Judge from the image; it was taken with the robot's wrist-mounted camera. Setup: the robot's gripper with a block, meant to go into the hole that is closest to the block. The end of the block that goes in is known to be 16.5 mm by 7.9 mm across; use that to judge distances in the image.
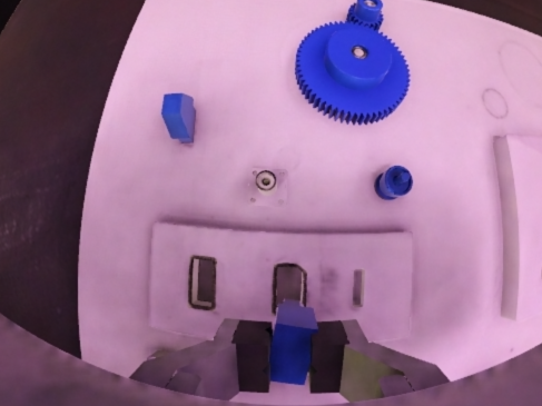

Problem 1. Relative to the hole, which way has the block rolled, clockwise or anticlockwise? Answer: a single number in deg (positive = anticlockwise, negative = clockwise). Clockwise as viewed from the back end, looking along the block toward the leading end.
-7

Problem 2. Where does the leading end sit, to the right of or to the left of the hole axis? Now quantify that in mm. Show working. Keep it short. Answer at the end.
Leading end at (290, 319), hole at (289, 290)
Gap along the axis ≈ 13.2 mm
Pushed straight in, it lands at (289, 310)
Its miss has a component of 0.3 px to the right
Scale that way ≈ 2.44 px/mm
Offset = 0.3 / 2.44 = 0.1 mm
Answer: 0.1 mm right

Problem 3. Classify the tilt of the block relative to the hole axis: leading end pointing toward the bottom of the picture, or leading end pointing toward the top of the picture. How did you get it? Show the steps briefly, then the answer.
Leading end at (290, 319)
20 mm back along its center line: (290, 345)
If it were straight, that would be at (292, 337)
The difference has a component of 8.8 px toward the bottom of the picture
At about 2.87 px/mm, that's 8.8 / 2.87 = 3.1 mm
Its back end leans asin(3.1 / 20) = 9° that way, so its leading end points toward the top of the picture
Answer: Up

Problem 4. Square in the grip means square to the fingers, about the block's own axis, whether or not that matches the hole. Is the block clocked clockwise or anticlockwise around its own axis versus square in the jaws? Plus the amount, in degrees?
9° clockwise

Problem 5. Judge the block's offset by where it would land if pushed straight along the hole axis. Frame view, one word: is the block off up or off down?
down

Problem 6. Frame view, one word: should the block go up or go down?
up
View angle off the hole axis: 11°
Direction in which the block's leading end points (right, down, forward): [0.02, 0.18, 0.98]
